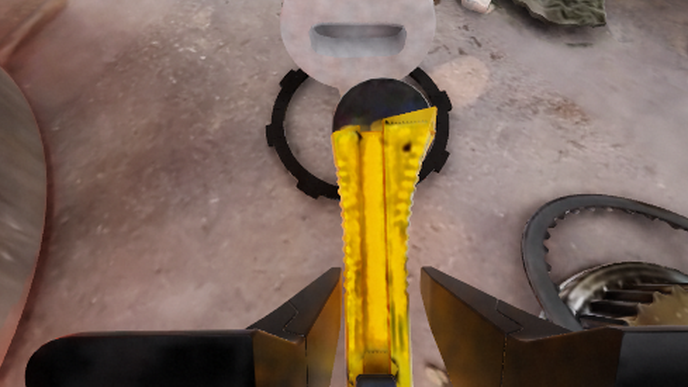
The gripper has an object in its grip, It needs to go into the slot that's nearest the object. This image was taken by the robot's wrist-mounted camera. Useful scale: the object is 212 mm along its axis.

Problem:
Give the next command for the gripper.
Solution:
Swing the object's rear end 10° nearer to the camera, pivoting on its leading end. Move the object 10.0 mm to the left and 2.0 mm nearer to the camera. Then push it straight in.
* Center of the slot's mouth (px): (357, 41)
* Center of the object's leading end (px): (381, 81)
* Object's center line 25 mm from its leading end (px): (382, 136)
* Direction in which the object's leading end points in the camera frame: [-0.01, -0.99, 0.16]
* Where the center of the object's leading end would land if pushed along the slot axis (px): (379, 44)
